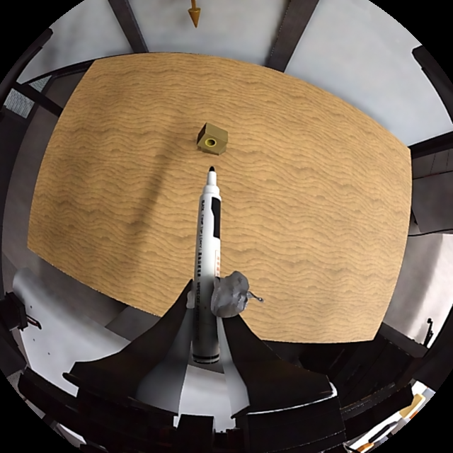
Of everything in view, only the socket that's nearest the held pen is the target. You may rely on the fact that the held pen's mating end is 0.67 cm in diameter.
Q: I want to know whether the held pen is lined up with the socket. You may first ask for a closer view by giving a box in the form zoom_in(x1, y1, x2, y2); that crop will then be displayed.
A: zoom_in(160, 130, 260, 230)
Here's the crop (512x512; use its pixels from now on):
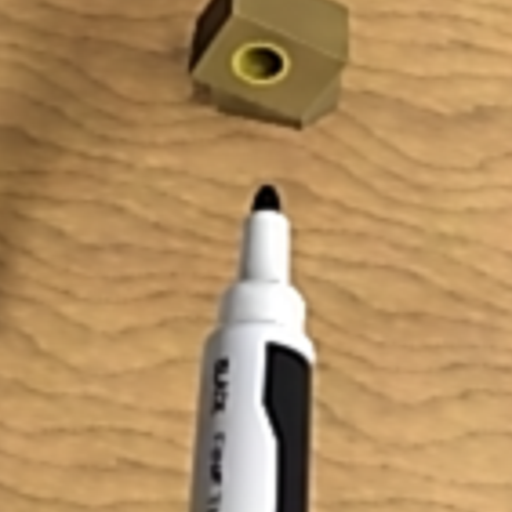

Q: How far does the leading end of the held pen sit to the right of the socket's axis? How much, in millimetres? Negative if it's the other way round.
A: +2.5

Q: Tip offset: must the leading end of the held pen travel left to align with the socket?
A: Yes

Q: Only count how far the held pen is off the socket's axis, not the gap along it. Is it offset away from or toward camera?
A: Away

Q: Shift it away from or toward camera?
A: Toward

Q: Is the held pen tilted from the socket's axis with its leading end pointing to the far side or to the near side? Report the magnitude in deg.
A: 0 degrees

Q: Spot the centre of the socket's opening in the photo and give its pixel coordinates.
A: (260, 63)

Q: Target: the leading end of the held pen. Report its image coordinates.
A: (268, 186)

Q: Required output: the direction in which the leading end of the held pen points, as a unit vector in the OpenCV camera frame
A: [0.01, -0.93, 0.37]

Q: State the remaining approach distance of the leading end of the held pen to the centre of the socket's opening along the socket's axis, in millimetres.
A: 23.1 mm

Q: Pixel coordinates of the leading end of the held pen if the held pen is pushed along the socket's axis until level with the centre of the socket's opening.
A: (274, 80)

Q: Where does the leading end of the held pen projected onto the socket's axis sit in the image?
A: (251, 169)
